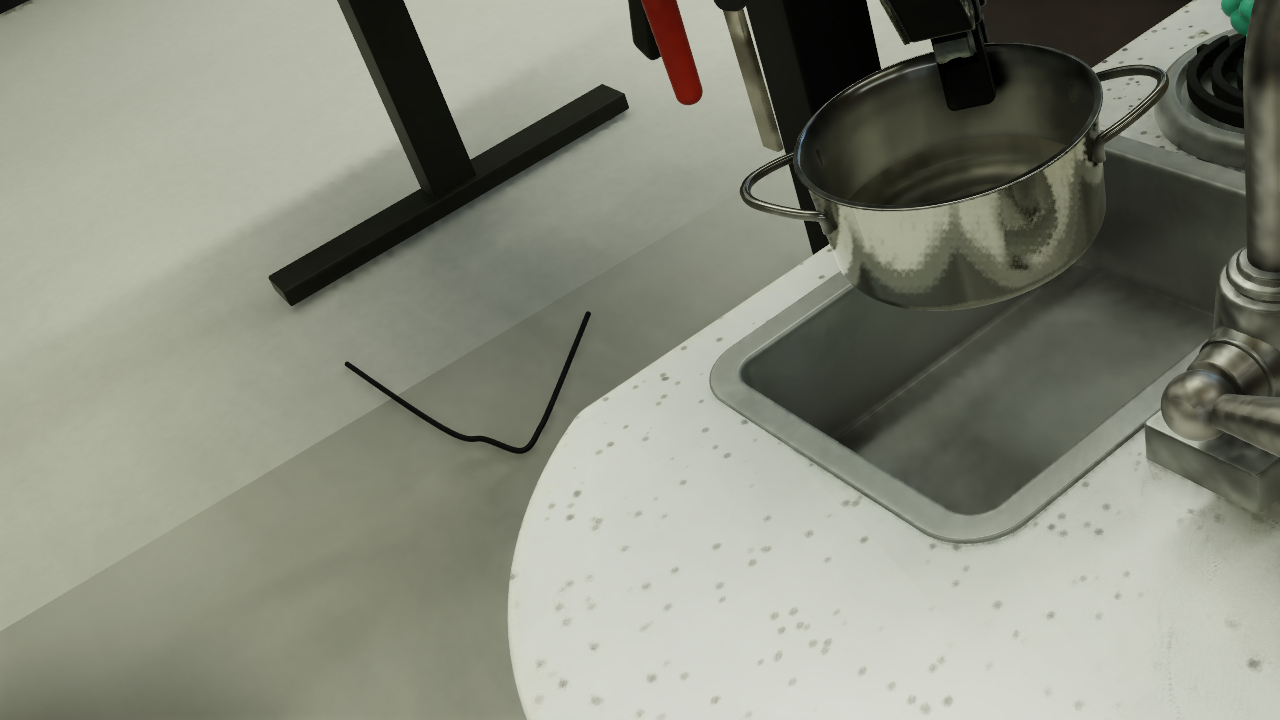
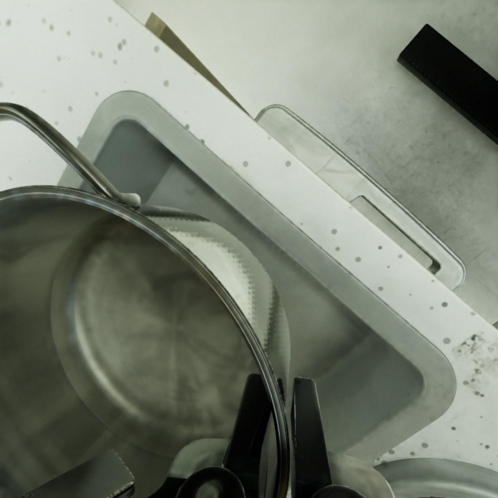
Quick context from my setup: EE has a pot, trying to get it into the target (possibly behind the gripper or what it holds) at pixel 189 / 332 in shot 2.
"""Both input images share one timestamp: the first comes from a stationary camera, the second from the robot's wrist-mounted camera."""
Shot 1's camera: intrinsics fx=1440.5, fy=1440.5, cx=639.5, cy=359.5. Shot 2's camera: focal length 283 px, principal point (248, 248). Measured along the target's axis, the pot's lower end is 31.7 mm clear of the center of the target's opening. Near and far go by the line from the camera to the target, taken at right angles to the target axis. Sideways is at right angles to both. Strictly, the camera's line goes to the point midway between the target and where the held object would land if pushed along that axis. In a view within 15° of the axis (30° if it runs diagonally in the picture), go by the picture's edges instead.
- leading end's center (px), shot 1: (970, 239)
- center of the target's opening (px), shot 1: (1025, 302)
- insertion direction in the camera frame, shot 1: [0.29, 0.77, 0.57]
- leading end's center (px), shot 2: (173, 325)
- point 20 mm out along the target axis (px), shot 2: (173, 348)
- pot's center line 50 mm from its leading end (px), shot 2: (96, 388)
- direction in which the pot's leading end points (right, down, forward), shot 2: [0.26, -0.16, 0.95]
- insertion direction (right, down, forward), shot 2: [0.25, -0.18, 0.95]
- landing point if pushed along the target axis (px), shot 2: (200, 302)
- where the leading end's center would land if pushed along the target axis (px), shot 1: (981, 295)
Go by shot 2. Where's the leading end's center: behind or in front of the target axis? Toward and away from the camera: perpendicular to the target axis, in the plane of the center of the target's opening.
in front
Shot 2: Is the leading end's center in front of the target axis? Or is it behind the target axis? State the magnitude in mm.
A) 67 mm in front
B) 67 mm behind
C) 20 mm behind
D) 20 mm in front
D
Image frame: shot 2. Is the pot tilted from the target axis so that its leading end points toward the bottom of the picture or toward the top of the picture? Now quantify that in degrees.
down, 1 deg
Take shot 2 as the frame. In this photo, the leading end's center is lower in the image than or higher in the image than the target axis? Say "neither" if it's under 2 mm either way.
higher
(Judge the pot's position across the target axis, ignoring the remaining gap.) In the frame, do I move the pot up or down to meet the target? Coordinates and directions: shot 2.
down
